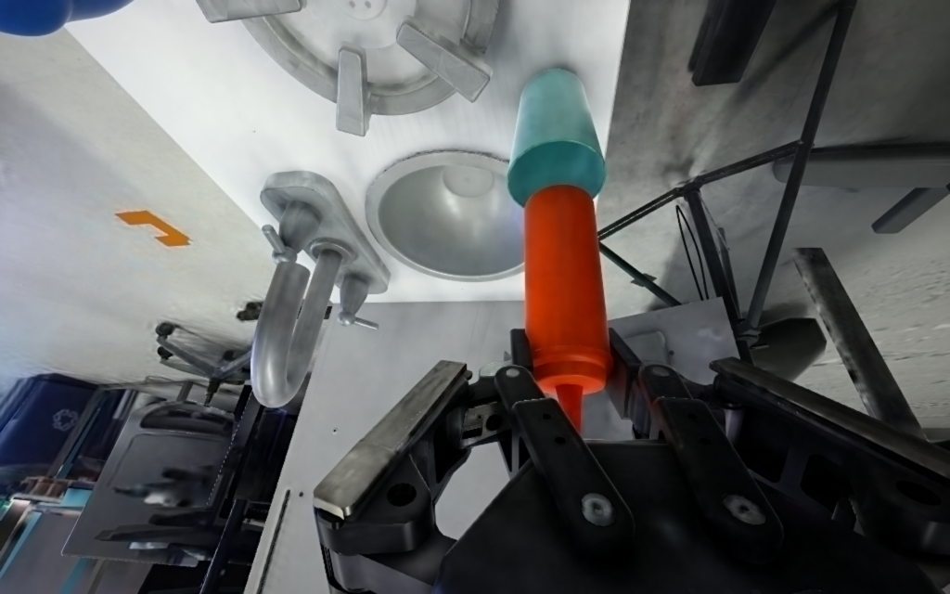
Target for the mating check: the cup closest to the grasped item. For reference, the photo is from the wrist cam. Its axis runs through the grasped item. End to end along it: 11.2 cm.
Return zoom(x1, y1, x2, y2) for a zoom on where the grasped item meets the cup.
zoom(360, 0, 820, 460)
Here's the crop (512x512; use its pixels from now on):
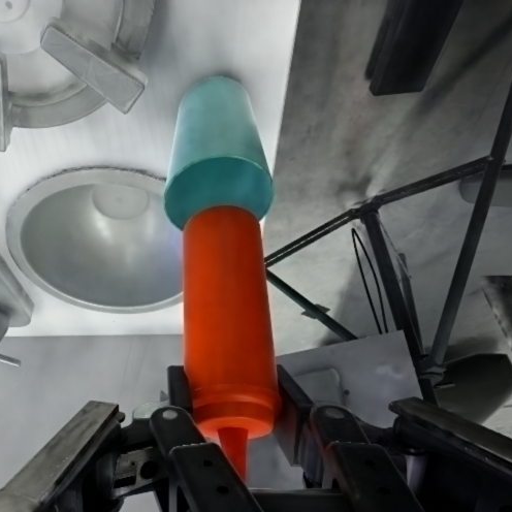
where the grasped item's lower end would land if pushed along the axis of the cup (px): (220,219)
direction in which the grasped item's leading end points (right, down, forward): [0.06, -0.87, 0.49]
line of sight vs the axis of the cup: 43°
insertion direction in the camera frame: [0.08, -0.86, 0.50]
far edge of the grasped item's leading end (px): (221,256)
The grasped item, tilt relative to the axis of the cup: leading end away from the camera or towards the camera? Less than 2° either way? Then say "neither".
neither
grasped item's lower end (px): (220,232)
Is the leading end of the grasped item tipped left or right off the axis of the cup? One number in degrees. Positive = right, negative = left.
-1
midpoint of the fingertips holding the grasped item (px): (222,386)
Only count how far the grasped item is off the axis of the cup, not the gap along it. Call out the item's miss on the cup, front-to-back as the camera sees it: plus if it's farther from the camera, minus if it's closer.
+11.4 mm
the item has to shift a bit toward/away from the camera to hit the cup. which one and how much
toward, 11.4 mm
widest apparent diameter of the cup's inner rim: 107 px
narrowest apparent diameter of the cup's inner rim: 79 px
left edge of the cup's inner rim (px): (165,207)
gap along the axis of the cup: 7.7 mm
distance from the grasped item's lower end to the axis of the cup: 11.4 mm
